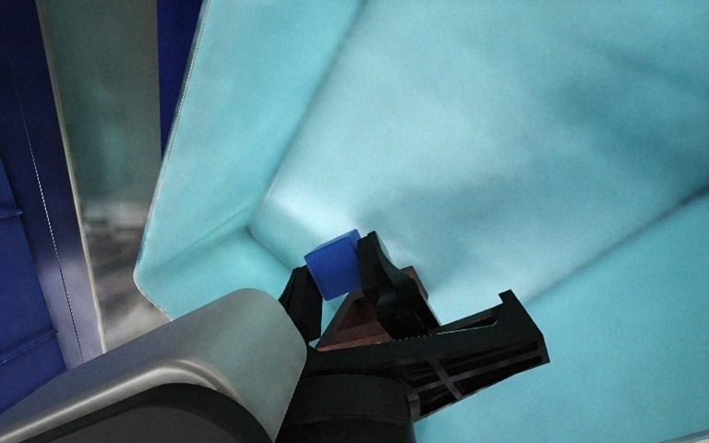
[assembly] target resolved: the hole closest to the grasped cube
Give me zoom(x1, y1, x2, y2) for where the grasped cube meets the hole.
zoom(280, 240, 420, 380)
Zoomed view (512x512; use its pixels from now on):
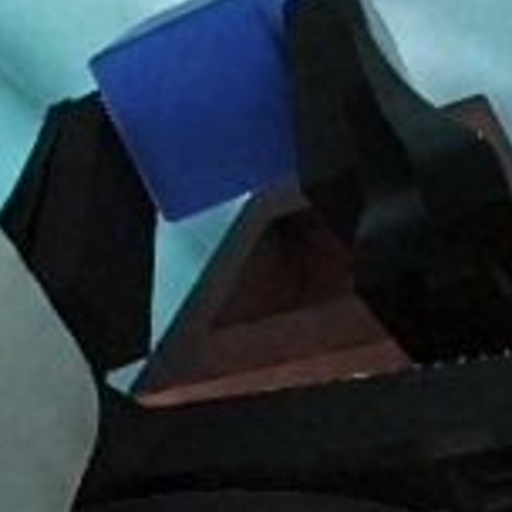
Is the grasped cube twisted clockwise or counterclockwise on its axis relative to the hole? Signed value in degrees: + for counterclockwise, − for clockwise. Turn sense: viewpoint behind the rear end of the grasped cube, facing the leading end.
13
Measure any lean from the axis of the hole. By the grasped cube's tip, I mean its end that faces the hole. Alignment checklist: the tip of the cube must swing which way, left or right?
right
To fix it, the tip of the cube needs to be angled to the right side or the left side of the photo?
It needs to be angled to the right side.
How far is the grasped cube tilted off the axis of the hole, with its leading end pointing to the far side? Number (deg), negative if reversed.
-5
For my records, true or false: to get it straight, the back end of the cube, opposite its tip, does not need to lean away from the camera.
True
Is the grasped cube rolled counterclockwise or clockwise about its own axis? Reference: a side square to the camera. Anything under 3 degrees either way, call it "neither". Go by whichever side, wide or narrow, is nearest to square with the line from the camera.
Clockwise
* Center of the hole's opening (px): (315,250)
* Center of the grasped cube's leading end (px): (265,162)
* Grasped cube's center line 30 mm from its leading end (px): (197,23)
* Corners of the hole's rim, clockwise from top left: (269,219), (417,173), (375,290), (204,334)
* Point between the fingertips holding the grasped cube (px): (218,50)
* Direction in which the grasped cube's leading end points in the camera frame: [0.43, 0.90, 0.04]
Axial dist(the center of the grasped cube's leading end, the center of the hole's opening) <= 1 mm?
No
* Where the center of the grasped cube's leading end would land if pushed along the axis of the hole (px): (315,250)
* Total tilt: 6 degrees
